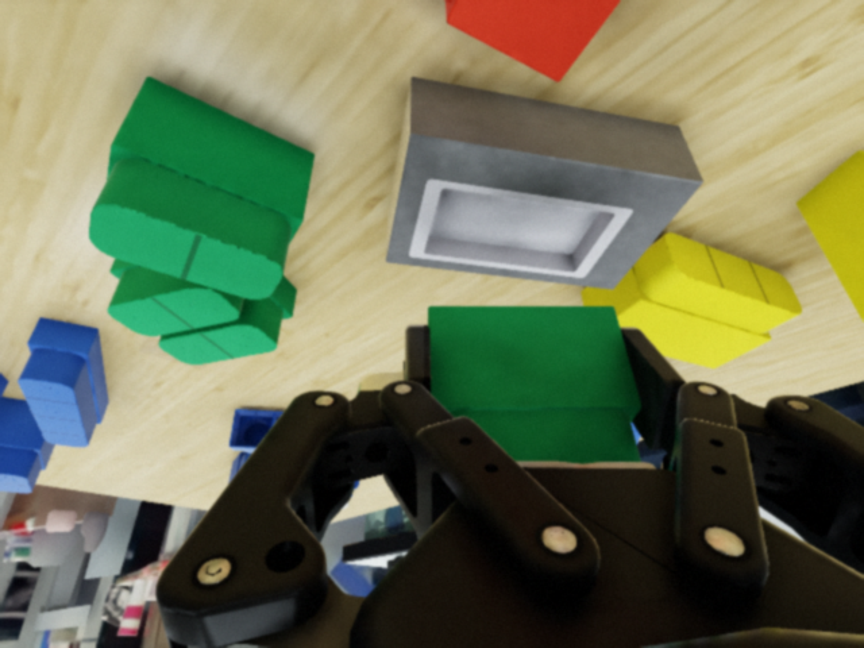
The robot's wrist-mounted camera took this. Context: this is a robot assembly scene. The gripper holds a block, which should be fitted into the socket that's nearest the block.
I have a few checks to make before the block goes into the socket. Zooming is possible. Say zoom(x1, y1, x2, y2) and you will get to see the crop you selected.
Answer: zoom(280, 150, 660, 530)
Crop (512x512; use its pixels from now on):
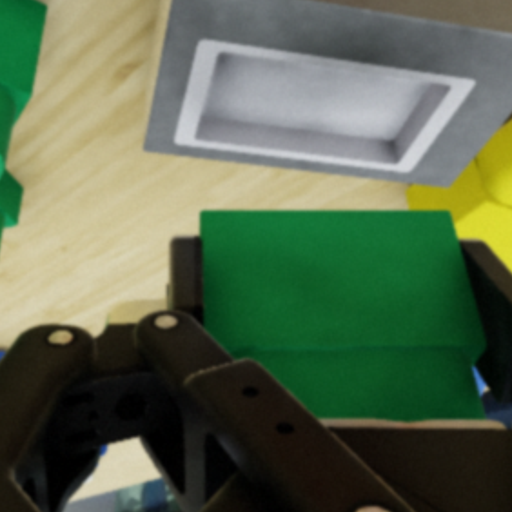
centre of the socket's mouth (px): [317, 113]
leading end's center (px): [316, 246]
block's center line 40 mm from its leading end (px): [335, 386]
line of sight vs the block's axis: 55°
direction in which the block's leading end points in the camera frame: [-0.01, -0.80, 0.60]
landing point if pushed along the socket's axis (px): [302, 123]
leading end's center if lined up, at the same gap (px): [334, 237]
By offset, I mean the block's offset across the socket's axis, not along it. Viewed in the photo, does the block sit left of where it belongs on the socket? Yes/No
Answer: Yes
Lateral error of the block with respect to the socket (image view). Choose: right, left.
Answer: Left
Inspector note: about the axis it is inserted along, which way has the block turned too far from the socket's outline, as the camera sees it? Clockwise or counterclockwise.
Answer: counterclockwise
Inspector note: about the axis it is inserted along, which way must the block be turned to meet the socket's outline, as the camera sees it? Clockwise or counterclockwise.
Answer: clockwise
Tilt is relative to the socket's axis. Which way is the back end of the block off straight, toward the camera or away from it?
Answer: Toward the camera, by 4°.
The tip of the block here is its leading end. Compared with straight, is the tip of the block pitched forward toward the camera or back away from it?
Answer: The tip is pitched back away from the camera.
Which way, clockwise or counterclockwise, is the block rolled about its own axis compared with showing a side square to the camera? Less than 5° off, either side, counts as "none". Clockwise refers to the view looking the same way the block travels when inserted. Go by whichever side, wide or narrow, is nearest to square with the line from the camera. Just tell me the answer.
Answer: clockwise
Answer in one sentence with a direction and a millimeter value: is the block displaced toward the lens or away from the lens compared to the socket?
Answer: It is displaced 3.1 mm away from the lens.
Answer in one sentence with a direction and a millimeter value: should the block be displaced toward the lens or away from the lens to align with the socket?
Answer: It should be displaced 3.1 mm toward the lens.
